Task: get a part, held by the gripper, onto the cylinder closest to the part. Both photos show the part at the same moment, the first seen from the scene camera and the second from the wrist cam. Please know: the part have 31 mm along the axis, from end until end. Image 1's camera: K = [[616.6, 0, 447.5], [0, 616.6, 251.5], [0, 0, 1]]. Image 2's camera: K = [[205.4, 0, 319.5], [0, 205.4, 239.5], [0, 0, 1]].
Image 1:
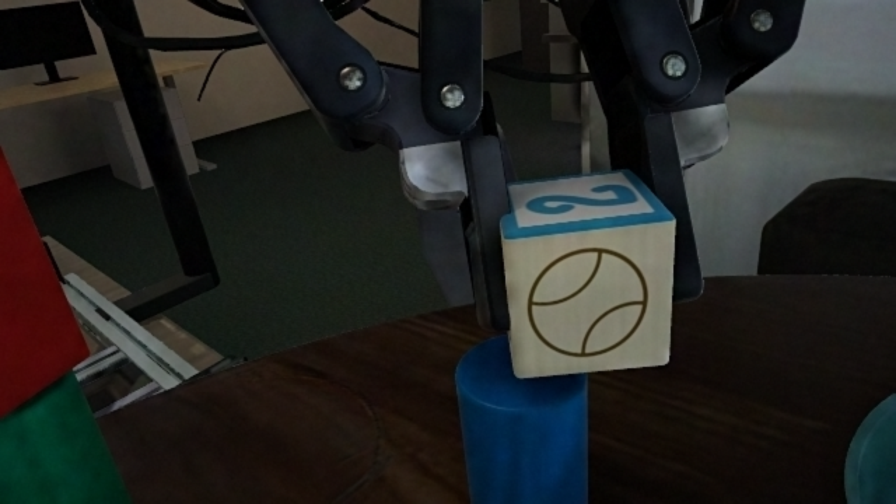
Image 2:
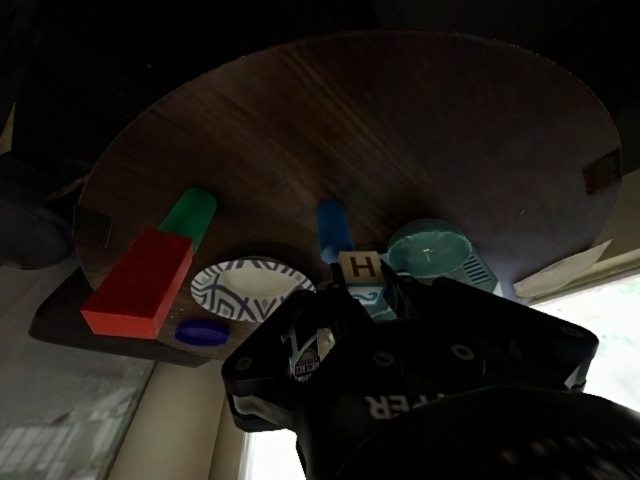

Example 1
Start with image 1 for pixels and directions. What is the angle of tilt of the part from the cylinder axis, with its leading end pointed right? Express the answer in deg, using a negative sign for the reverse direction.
0
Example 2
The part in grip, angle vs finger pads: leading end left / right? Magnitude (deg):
0°
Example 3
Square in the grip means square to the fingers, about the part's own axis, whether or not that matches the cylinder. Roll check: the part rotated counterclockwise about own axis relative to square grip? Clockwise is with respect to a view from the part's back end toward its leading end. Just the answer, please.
No
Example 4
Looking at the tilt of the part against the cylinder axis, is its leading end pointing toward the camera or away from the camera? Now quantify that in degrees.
1° toward
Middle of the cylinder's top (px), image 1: x=519, y=367
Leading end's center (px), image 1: x=578, y=333
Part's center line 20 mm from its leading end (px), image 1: x=576, y=249
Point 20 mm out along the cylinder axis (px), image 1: x=514, y=289
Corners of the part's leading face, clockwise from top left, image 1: x=501, y=305, x=630, y=293, x=672, y=367, x=515, y=381
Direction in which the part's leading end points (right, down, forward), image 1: [0.11, 0.90, 0.42]
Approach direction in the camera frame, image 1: [0.11, 0.89, 0.44]
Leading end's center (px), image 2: x=354, y=262
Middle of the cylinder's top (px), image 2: x=337, y=254
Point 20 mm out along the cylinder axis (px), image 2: x=341, y=274
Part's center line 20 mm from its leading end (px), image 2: x=359, y=283
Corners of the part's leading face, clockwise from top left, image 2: x=338, y=250, x=376, y=250, x=368, y=273, x=334, y=273
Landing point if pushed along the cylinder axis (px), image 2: x=352, y=255
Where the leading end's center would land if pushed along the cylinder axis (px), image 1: x=578, y=364
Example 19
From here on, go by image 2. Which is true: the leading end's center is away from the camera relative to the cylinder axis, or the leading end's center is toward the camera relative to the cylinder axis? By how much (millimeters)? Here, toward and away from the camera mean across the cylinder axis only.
4.5 mm away
